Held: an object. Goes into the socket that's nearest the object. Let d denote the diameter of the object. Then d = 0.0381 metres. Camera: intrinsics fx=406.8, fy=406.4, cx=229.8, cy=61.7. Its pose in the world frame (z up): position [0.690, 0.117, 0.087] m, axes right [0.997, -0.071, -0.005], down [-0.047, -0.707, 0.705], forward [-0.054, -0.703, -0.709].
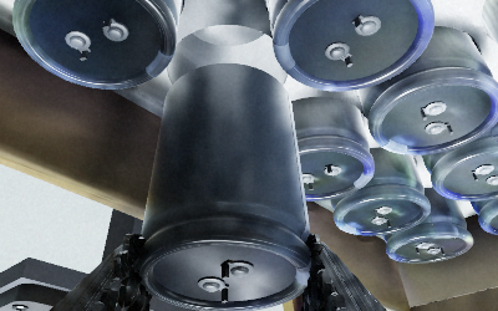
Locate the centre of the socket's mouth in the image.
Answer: (227, 71)
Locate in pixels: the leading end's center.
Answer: (228, 107)
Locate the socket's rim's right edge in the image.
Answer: (287, 72)
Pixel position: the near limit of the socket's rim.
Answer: (228, 25)
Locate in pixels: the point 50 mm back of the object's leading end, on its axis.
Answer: (225, 281)
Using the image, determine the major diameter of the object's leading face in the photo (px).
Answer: 126 px
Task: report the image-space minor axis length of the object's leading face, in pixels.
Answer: 86 px
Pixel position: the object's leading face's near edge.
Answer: (228, 59)
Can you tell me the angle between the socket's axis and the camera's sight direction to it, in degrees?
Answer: 46.2 degrees
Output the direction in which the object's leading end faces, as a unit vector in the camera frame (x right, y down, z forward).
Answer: [0.01, -0.65, 0.76]
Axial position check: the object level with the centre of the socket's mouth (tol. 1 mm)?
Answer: No
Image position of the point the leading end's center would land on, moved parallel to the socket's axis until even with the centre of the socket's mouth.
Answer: (228, 72)
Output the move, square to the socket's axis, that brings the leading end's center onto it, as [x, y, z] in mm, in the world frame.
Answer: [-0.2, 0.4, 0.0]
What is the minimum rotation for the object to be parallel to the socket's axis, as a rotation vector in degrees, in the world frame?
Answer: [4, 0, 0]
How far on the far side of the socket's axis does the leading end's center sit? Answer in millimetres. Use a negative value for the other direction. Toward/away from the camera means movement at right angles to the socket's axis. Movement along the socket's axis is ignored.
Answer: 0
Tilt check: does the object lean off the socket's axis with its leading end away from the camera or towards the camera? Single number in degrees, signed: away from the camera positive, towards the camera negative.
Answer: 4.2
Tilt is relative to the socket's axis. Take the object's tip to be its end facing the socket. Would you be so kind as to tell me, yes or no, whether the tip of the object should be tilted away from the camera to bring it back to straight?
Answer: No
